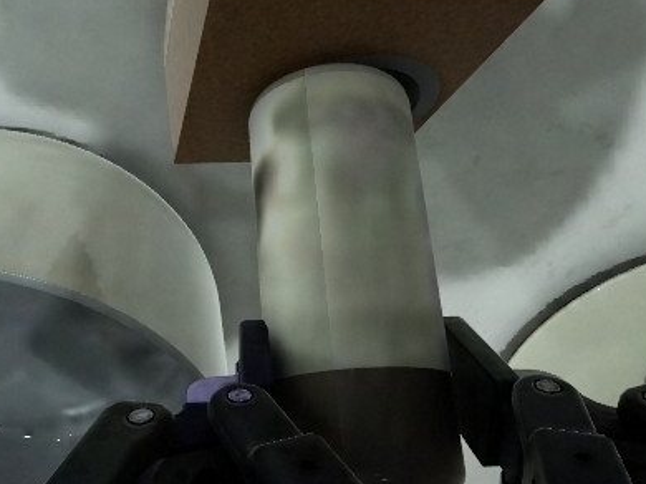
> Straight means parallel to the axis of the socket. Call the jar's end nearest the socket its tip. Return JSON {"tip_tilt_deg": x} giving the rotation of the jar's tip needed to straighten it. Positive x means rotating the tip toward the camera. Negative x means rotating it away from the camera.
{"tip_tilt_deg": 5.3}
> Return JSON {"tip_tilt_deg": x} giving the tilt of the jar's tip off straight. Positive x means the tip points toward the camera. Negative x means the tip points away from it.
{"tip_tilt_deg": -5.3}
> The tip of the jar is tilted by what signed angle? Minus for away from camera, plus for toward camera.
-5.3°
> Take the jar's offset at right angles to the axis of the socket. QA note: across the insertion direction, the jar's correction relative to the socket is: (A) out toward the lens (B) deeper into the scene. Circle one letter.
B
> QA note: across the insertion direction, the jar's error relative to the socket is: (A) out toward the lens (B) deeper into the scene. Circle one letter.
A
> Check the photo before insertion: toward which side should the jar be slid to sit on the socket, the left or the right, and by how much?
The right, 3.9 mm
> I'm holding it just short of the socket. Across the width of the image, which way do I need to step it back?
To the right.
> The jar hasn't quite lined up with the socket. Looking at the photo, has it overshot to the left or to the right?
It has overshot to the left.
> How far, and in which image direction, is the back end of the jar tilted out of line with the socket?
3.7° to the left
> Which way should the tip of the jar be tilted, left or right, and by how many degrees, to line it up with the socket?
Left, 3.7 degrees
